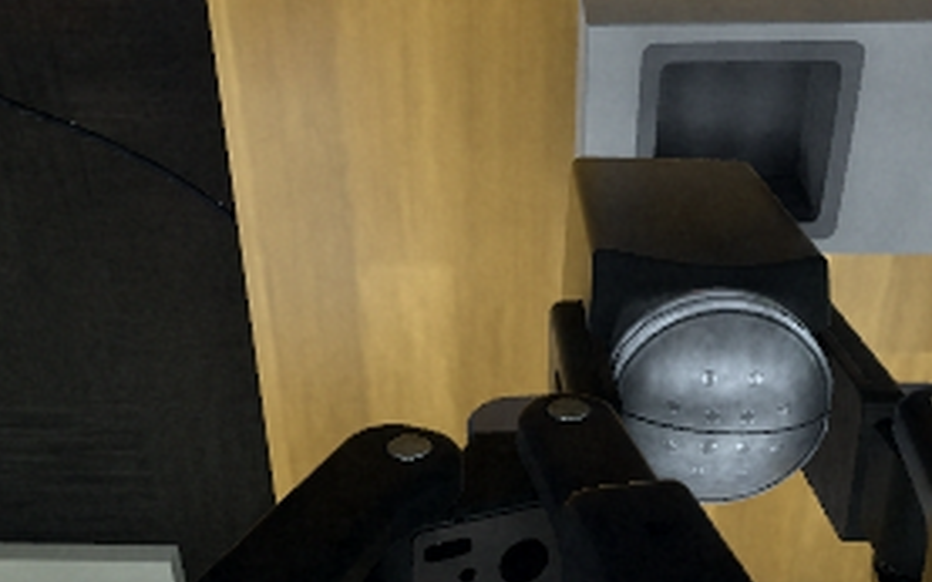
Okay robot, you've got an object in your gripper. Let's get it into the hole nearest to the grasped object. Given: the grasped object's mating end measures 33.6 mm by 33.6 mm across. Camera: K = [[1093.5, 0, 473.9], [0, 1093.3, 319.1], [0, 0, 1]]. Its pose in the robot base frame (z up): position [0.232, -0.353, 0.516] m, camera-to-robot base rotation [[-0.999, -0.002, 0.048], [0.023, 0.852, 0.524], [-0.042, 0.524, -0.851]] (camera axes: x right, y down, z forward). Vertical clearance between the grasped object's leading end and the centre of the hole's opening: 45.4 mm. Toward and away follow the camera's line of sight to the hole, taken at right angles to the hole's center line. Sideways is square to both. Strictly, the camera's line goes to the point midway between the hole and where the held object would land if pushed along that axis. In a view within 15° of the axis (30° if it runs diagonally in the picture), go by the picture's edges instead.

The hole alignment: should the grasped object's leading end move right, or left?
Right
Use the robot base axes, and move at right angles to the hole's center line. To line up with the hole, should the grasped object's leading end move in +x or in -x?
-x
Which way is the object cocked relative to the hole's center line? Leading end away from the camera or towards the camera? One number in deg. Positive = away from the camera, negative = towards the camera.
6
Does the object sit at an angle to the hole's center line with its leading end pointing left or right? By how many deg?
Left, 4 degrees
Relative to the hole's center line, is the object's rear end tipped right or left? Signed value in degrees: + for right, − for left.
4
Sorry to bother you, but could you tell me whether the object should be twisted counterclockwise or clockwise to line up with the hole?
Counterclockwise
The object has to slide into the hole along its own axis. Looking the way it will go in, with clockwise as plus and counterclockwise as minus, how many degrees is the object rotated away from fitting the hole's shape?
+3°
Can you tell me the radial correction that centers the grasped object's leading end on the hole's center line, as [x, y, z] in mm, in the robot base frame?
[-24.2, -0.4, 0.0]
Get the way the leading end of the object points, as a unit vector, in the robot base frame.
[0.03, 0.13, -0.99]
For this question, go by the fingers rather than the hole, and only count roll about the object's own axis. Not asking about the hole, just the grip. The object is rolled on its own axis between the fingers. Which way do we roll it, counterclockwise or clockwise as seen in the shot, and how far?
Counterclockwise, 2°
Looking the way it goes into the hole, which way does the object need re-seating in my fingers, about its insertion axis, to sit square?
Counterclockwise
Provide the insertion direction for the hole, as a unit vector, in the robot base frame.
[0.00, 0.00, -1.00]
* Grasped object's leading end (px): [652, 242]
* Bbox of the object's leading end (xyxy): [558, 153, 752, 325]
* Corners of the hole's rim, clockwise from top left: [660, 61], [845, 59], [819, 224], [649, 224]
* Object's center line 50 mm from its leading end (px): [698, 359]
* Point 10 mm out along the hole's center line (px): [750, 164]
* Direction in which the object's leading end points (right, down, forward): [0.01, -0.41, 0.91]
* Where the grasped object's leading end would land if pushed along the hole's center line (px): [633, 148]
